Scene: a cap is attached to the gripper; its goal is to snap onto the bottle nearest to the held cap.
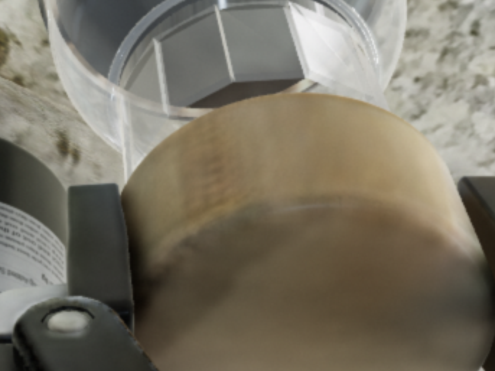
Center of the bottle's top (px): (263, 185)
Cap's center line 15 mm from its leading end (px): (298, 304)
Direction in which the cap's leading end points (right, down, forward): [-0.03, -0.59, 0.81]
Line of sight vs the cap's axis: 43 deg
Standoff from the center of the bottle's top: 12.7 mm
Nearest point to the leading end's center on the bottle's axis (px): (277, 241)
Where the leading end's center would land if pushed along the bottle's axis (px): (268, 173)
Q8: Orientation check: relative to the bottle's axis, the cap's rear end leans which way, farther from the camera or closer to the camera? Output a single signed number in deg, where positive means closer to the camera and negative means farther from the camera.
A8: +1
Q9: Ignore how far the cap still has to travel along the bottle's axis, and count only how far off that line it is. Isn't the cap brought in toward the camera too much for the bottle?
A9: Yes
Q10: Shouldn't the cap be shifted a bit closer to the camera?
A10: No
